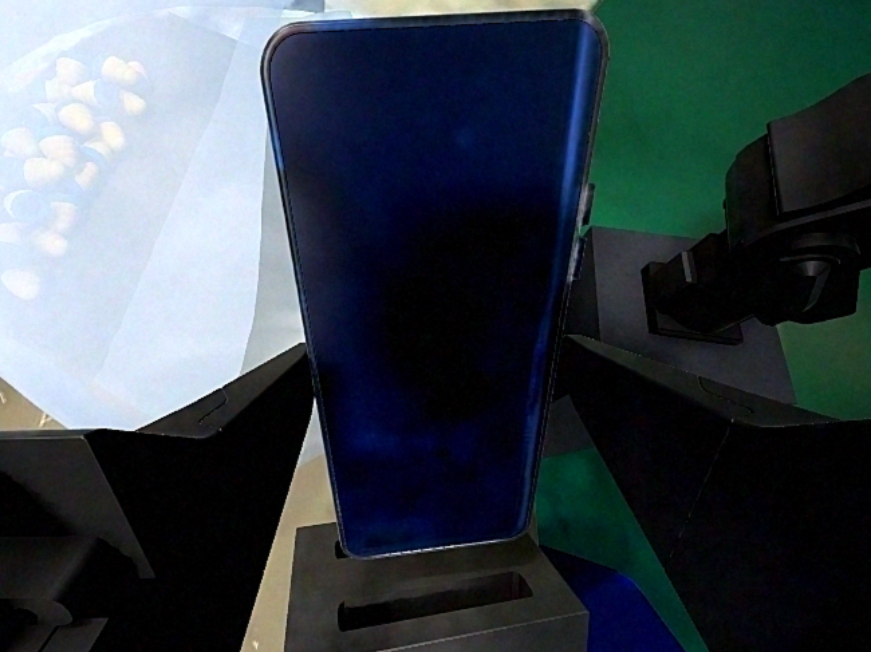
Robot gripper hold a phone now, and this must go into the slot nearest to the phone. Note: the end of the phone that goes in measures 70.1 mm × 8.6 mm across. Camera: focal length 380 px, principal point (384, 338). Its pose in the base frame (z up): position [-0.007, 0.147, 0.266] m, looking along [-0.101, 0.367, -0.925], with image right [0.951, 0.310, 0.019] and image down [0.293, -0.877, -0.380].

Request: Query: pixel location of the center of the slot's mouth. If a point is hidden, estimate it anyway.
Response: (435, 598)

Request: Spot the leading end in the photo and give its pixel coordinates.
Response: (435, 542)

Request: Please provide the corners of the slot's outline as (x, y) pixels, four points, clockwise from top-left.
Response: (337, 601), (518, 570), (535, 596), (338, 632)

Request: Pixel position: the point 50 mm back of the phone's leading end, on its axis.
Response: (435, 441)

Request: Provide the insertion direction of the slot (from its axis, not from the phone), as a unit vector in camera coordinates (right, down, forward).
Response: [0.04, 0.98, 0.19]

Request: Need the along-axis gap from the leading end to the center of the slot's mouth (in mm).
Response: 21 mm

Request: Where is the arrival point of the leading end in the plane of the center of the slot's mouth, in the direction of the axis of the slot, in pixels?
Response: (436, 589)

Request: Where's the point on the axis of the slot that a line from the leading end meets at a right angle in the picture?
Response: (434, 550)

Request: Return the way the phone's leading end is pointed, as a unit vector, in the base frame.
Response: [0.27, -0.60, -0.75]

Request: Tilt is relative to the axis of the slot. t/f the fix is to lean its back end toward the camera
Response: false

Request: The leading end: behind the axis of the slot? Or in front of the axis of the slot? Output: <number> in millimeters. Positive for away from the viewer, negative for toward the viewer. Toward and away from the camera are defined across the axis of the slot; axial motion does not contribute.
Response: +4

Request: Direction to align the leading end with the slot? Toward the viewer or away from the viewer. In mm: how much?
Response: Toward, 4 mm

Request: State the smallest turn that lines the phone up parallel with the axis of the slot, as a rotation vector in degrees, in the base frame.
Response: [-15, -5, -2]

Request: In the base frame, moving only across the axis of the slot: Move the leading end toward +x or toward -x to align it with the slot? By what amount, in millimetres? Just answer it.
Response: 0 mm

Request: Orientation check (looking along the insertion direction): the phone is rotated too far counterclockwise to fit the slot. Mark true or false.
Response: False

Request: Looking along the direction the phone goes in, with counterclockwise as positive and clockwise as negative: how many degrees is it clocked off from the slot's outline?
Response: -5°
